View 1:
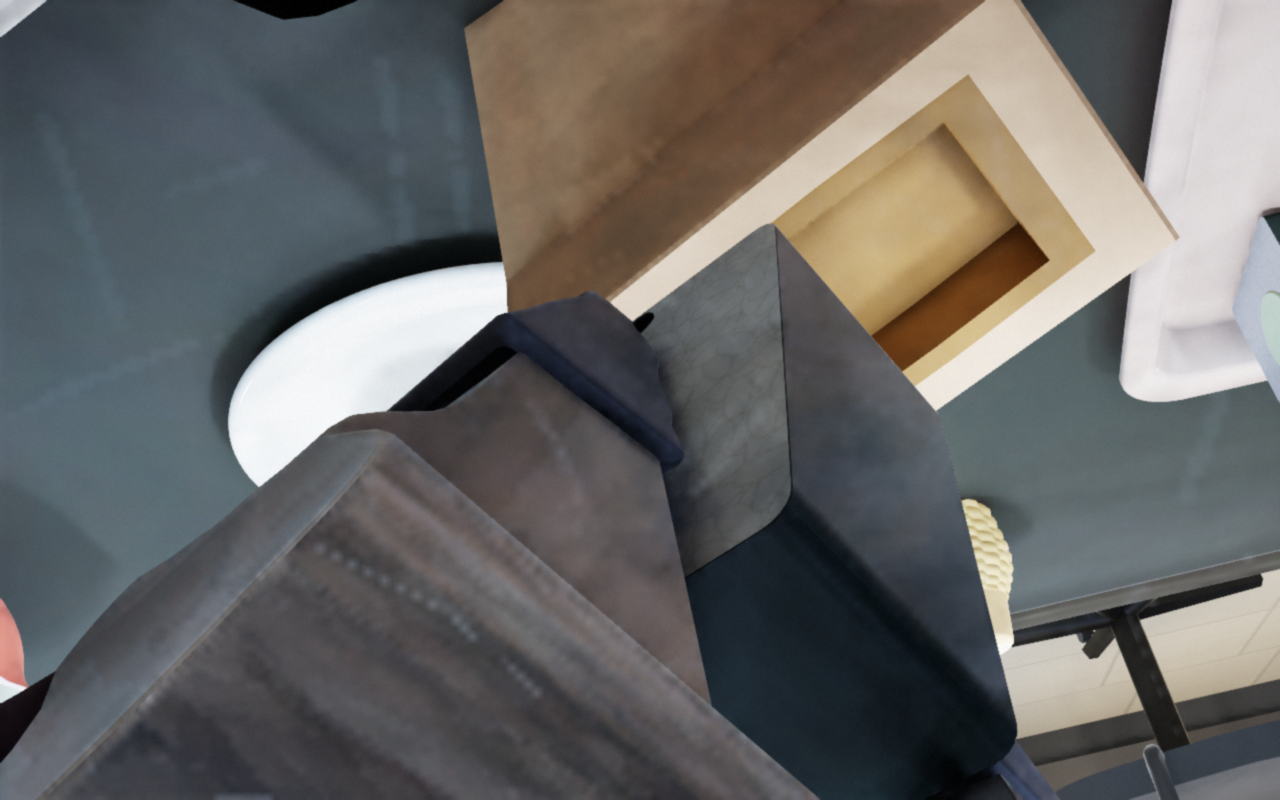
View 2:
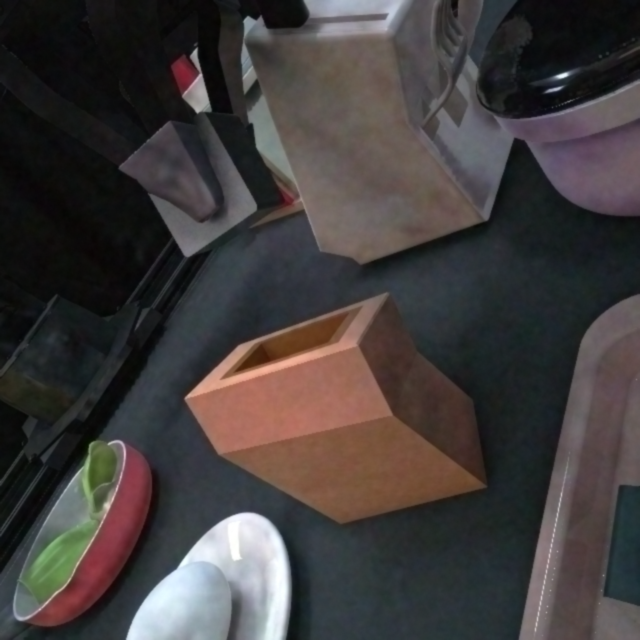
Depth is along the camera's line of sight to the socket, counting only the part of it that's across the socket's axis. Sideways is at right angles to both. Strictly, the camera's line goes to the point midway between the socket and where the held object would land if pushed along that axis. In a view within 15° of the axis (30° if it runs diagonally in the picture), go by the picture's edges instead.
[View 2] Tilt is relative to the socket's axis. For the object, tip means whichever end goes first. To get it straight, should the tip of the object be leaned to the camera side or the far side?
Lean it 9° to the far side.
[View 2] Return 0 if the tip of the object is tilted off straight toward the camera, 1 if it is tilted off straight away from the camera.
0
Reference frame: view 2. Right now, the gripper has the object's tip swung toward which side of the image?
Right
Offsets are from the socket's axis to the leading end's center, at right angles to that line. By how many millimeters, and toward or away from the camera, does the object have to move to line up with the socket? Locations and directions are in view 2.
27.7 mm toward the camera.
